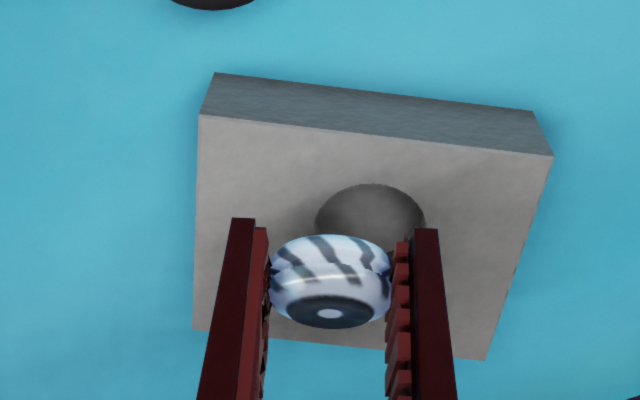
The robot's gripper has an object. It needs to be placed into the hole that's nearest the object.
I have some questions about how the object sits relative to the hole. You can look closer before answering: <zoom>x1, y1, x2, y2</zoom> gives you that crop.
<zoom>180, 20, 480, 320</zoom>
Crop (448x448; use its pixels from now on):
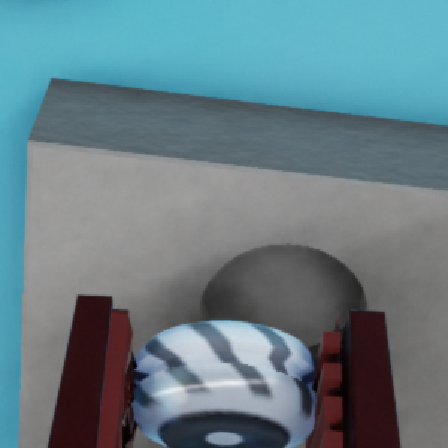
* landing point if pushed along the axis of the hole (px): [229, 264]
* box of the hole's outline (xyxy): [198, 244, 367, 381]
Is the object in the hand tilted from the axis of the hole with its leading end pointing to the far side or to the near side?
near side
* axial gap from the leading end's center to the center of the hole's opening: 18.9 mm
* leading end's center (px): [227, 347]
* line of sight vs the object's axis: 64°
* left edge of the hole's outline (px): [198, 316]
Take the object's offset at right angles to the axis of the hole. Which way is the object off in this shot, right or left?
It's off to the left.
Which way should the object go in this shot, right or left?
It should go right.
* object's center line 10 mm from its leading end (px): [224, 423]
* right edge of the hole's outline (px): [367, 314]
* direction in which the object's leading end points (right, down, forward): [0.04, -0.86, 0.50]
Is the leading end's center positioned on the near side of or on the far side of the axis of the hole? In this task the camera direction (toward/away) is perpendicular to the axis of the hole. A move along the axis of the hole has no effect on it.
near side
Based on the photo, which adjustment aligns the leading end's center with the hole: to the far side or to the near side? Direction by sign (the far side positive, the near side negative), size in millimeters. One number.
8.8
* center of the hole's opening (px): [283, 315]
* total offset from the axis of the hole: 11.5 mm
